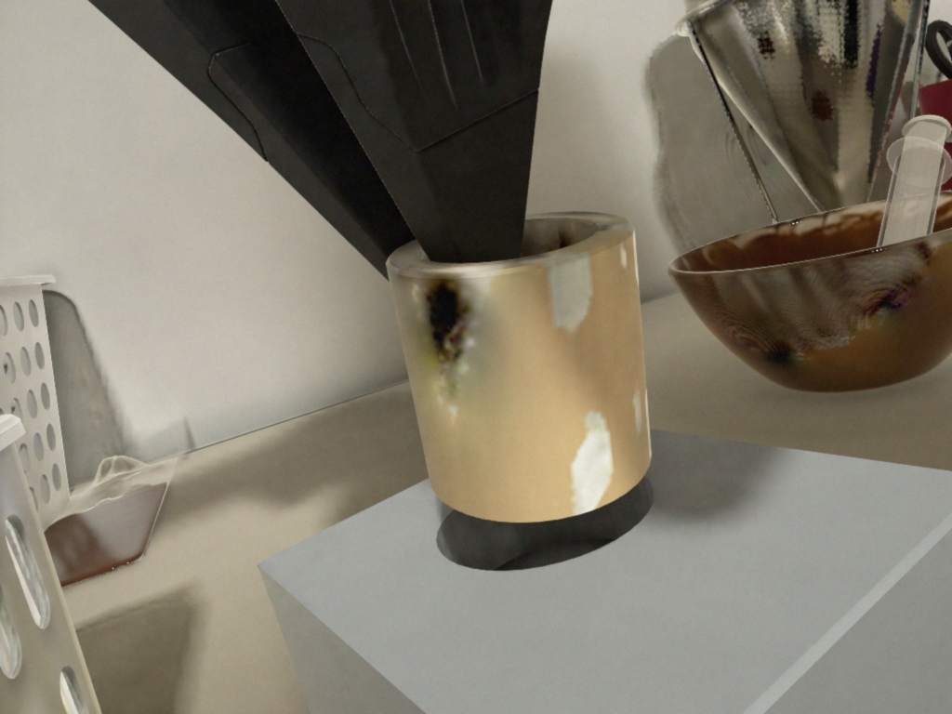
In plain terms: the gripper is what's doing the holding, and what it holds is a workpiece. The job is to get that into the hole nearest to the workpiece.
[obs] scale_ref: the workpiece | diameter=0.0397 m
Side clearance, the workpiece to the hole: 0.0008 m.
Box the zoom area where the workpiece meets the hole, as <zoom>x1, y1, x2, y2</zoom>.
<zoom>170, 60, 760, 650</zoom>
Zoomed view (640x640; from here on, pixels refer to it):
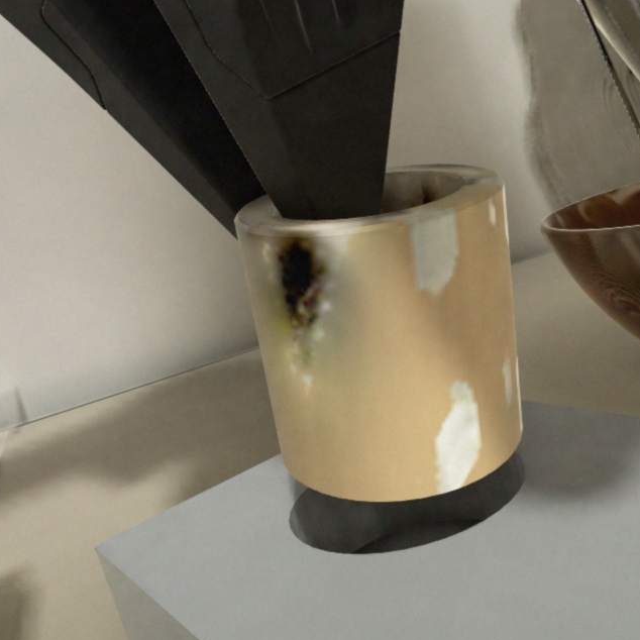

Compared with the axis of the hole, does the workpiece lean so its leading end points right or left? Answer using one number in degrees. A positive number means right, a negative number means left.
-6

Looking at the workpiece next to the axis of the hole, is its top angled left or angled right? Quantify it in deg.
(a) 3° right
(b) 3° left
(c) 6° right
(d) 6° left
c

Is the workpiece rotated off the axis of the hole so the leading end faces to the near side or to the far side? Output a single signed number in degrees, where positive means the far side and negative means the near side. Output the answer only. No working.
9

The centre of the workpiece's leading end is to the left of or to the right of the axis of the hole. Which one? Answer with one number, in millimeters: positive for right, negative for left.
1.6

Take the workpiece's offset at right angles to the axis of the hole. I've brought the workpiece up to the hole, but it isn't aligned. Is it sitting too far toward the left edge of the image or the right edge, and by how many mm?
The right edge, 1.6 mm

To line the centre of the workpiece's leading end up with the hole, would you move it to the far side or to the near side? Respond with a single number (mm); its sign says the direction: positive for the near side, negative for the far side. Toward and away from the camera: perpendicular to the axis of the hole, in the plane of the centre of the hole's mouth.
-2.4

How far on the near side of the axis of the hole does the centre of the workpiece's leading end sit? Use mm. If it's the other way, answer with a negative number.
2.4

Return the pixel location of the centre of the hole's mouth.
(404, 488)

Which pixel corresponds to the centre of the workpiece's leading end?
(399, 431)

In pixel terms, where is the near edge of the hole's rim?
(419, 546)

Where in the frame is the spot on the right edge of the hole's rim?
(522, 458)

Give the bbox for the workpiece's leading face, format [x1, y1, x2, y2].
[281, 378, 522, 501]

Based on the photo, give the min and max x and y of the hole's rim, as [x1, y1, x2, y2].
[289, 437, 525, 553]

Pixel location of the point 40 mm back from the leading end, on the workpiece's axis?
(366, 195)

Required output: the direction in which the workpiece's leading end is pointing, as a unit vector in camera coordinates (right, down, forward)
[0.15, 0.92, 0.35]

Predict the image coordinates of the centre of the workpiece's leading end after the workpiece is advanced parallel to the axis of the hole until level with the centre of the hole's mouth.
(415, 492)

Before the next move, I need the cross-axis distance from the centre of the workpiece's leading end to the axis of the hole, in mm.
2.9 mm
